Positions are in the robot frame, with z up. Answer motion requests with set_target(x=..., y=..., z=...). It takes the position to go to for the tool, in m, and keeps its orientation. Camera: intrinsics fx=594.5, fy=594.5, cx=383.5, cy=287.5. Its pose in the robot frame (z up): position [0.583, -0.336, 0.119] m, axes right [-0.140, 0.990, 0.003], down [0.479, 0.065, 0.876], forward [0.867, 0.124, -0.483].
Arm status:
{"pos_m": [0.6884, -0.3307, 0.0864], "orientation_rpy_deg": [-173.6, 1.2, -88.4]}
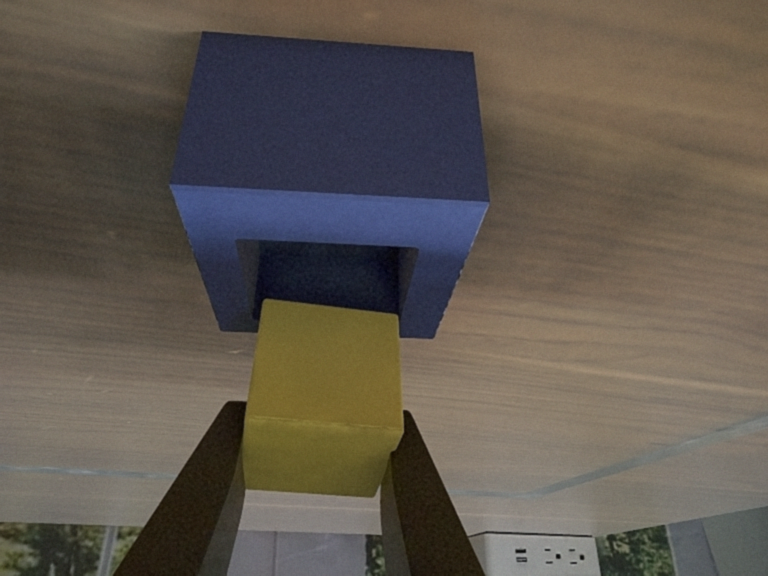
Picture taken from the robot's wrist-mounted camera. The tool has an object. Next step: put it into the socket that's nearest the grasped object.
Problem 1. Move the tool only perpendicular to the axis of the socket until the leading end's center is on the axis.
set_target(x=0.6710, y=-0.3311, z=0.0864)
